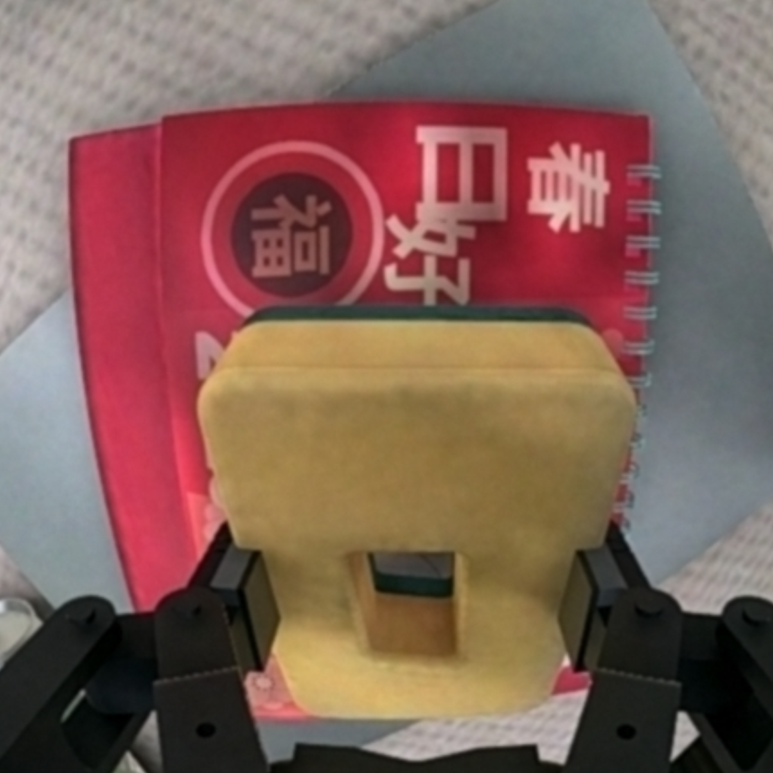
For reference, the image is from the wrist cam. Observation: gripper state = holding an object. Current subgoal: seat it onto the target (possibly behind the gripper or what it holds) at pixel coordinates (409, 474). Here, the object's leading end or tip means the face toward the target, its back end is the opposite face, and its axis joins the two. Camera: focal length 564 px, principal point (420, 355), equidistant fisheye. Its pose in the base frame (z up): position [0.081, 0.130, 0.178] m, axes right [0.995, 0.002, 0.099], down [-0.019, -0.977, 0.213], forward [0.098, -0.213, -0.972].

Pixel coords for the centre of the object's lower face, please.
(417, 519)
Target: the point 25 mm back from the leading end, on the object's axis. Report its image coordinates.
(416, 600)
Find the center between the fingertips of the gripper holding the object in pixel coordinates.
(418, 534)
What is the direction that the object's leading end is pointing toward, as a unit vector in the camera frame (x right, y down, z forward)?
[0.00, -0.46, 0.89]
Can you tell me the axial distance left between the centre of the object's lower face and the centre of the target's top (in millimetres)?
30.5 mm
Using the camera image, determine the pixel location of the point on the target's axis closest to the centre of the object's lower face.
(419, 525)
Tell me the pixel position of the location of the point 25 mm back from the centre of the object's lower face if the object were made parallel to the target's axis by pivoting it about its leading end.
(429, 577)
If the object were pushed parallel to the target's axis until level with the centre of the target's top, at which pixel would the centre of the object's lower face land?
(407, 469)
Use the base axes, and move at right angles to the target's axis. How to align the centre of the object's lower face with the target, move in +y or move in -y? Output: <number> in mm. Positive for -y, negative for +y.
1.5
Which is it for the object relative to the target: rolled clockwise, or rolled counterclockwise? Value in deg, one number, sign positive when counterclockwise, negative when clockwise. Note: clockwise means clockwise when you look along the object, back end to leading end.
0.6
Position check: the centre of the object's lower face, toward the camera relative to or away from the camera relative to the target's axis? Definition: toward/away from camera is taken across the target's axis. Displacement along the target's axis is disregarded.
toward
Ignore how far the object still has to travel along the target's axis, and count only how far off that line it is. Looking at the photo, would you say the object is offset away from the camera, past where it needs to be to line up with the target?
No
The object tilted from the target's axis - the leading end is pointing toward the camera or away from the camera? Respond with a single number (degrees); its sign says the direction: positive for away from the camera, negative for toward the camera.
-14.2
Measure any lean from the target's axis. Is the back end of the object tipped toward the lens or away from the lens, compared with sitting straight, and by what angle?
Away from the lens, 14.2°
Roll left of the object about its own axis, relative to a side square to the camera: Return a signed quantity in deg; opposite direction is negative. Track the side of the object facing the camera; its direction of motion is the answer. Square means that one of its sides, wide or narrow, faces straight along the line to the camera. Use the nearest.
0.3
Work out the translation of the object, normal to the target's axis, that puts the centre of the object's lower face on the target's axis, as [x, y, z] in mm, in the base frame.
[0.6, -1.5, 0.0]
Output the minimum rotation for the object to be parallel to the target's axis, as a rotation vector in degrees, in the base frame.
[-15, 6, 0]
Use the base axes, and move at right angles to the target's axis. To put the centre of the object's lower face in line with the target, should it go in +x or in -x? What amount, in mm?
+x, 0.6 mm
